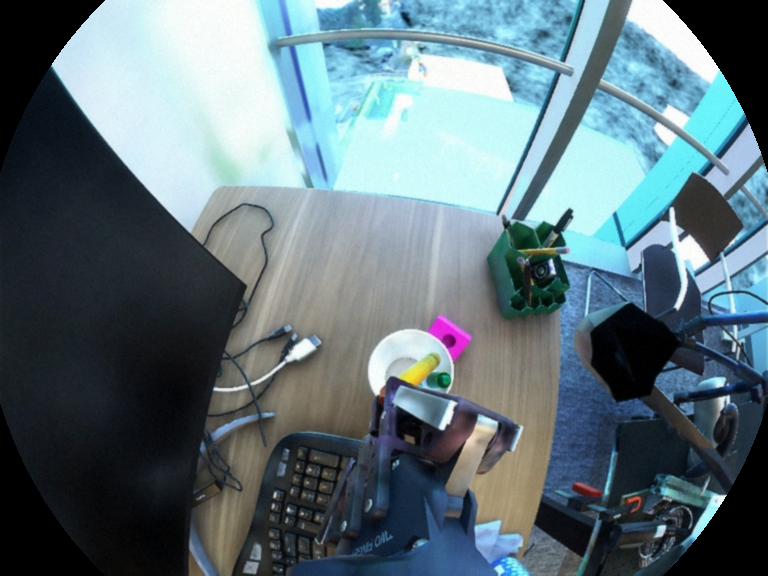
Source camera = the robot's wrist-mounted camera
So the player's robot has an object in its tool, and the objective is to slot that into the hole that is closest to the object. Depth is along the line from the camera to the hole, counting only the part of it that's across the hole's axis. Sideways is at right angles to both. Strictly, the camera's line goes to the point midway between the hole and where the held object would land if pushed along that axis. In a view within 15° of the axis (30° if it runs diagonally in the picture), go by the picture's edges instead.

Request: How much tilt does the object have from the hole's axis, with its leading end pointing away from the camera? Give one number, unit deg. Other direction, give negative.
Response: 1.1
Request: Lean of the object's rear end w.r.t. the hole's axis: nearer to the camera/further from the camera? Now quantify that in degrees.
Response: nearer, 1.1°
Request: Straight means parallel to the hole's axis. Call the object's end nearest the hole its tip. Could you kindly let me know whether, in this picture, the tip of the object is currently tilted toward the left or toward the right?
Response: The tip is tilted toward the right.
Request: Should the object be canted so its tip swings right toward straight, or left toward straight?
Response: Left
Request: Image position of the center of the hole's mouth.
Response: (448, 341)
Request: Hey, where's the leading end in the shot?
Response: (433, 359)
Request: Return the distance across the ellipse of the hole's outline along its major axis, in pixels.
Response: 14 px
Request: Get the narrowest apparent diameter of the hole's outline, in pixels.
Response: 14 px
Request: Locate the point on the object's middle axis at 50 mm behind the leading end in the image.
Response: (416, 374)
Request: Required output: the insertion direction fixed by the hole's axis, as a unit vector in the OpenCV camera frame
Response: [0.37, -0.07, 0.93]
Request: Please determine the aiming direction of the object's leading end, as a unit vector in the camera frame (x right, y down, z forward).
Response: [0.44, 0.00, 0.90]
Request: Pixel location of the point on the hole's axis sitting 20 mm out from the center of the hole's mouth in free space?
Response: (446, 345)
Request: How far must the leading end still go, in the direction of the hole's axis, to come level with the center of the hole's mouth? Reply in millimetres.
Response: Unclear at this size: roughly 73 to 111 mm. A closer look would help.
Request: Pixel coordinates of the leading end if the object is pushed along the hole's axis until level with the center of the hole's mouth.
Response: (447, 337)
